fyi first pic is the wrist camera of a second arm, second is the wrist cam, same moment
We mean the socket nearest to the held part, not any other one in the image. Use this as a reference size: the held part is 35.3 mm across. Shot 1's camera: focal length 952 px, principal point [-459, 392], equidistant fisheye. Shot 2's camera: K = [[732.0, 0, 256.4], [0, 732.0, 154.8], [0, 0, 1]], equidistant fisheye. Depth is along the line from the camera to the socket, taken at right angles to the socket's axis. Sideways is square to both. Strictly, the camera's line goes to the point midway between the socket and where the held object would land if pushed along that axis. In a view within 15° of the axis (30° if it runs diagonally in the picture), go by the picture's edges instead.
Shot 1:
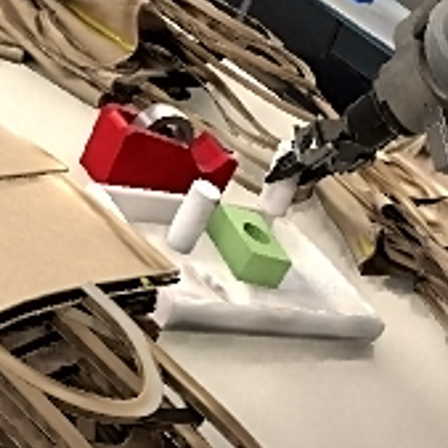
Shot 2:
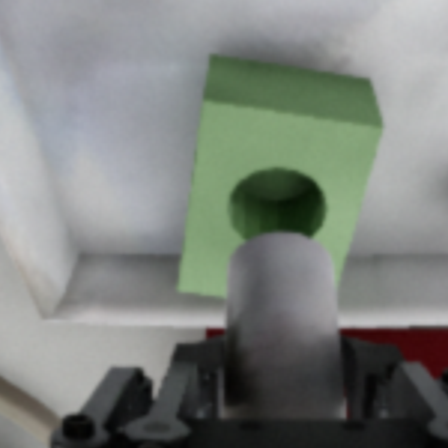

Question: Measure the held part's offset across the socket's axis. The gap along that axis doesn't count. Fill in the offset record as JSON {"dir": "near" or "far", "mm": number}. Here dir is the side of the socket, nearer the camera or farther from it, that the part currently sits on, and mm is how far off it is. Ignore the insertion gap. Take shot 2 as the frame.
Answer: {"dir": "near", "mm": 2}
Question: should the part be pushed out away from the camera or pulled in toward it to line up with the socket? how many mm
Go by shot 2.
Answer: pushed out away from the camera, 2 mm
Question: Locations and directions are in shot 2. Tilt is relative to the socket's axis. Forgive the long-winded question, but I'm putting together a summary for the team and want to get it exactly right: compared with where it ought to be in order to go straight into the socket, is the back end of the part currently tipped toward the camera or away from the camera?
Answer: Away
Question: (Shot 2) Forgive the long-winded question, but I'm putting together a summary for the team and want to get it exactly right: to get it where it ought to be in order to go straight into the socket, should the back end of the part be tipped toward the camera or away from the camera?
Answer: Toward
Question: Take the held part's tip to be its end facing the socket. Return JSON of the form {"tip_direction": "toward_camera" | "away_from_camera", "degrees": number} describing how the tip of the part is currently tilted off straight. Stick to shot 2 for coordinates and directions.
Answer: {"tip_direction": "toward_camera", "degrees": 9.5}
